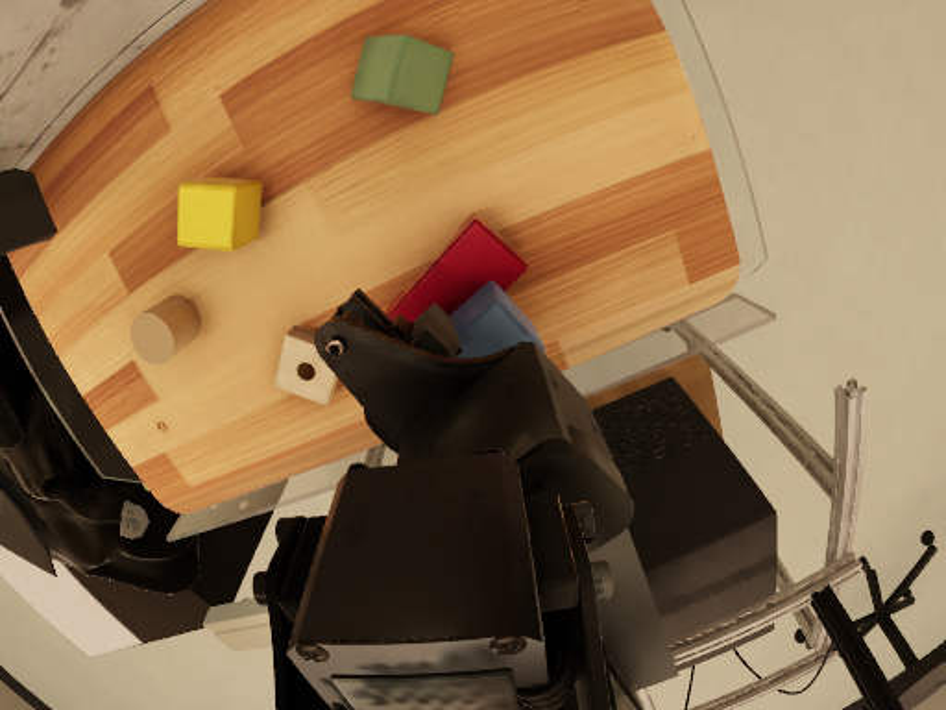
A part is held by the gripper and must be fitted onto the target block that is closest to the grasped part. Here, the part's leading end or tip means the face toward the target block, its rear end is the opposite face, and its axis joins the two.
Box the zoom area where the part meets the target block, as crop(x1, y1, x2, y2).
crop(310, 160, 650, 500)
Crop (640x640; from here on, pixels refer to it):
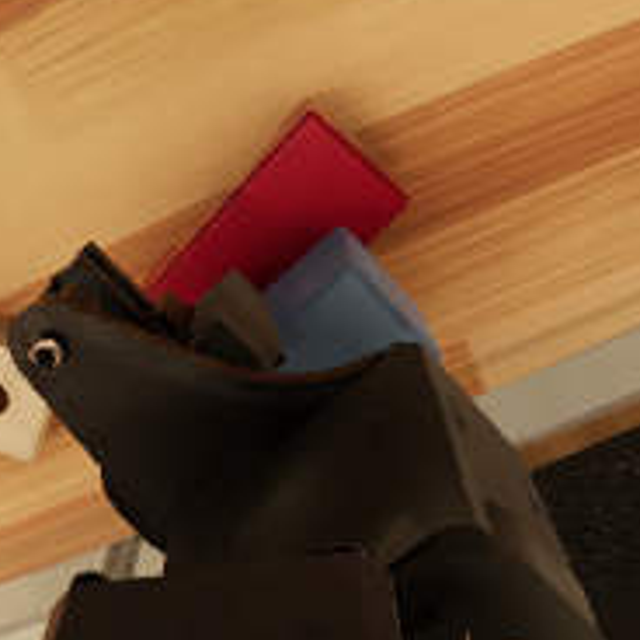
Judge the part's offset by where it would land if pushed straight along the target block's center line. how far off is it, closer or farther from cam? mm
farther, 21.2 mm
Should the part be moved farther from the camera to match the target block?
No
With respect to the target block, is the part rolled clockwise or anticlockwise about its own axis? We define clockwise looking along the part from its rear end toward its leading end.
Clockwise
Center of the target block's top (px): [266, 258]
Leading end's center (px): [280, 355]
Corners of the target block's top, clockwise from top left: [310, 107], [413, 202], [227, 395], [126, 314]
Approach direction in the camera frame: [-0.01, -0.40, 0.92]
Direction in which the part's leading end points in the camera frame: [-0.04, -0.40, 0.92]
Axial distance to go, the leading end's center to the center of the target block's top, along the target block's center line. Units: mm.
Can't tell exactly from this far: about 0 to 13 mm. A closer look would settle it.
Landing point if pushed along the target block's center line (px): [280, 351]
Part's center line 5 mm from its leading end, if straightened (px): [280, 364]
